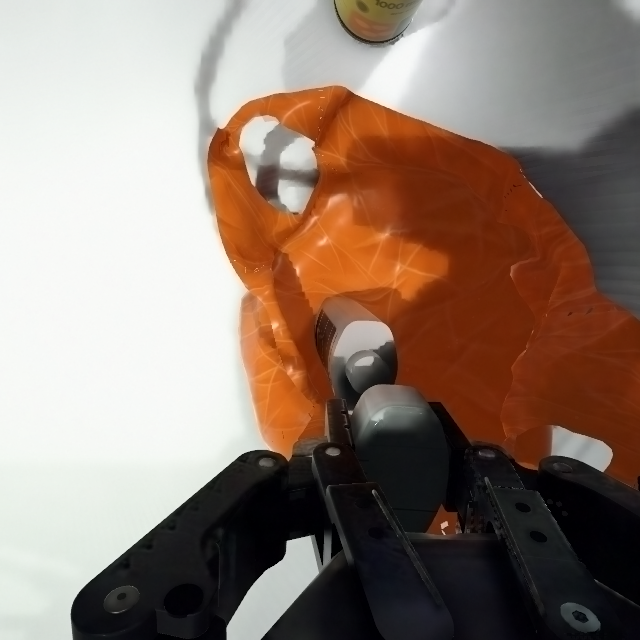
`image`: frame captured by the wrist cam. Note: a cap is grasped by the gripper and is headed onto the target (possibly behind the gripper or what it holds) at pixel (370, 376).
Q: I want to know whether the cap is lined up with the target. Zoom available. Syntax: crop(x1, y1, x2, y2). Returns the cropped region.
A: crop(300, 320, 510, 530)
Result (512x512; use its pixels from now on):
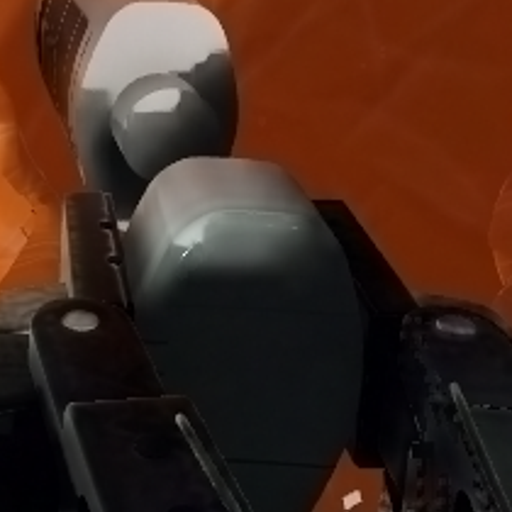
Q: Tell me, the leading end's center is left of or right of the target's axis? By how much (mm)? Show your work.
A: Leading end at [214, 307], target at [170, 137]
Gap along the axis ≈ 41.8 mm
Pushed straight on, it lands at [155, 204]
Its miss has a component of 13.8 px left
Scale that way ≈ 5.47 px/mm
Offset = 13.8 / 5.47 = 2.5 mm
Answer: left, 2.5 mm
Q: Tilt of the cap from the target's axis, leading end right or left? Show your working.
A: Leading end at [214, 307]
20 mm back along its center line: [242, 383]
If it were straight, that would be at [254, 379]
The difference has a component of 11.7 px left
At about 7.84 px/mm, that's 11.7 / 7.84 = 1.5 mm
Its tail end leans asin(1.5 / 20) = 4° that way, so its leading end points right
Answer: right
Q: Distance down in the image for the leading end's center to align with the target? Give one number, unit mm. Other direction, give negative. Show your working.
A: Leading end at [214, 307], target at [170, 137]
Gap along the axis ≈ 41.8 mm
Pushed straight on, it lands at [155, 204]
Its miss has a component of 66.6 px down in the image
Scale that way ≈ 5.33 px/mm
Offset = 66.6 / 5.33 = 12.5 mm
Answer: -12.5
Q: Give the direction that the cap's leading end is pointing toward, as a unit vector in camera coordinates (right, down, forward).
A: [-0.03, -0.20, 0.98]
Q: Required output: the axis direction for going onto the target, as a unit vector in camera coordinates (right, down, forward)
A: [-0.10, -0.17, 0.98]
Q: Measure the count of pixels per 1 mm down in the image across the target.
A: 5.4
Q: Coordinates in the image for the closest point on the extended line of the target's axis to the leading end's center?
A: [233, 223]
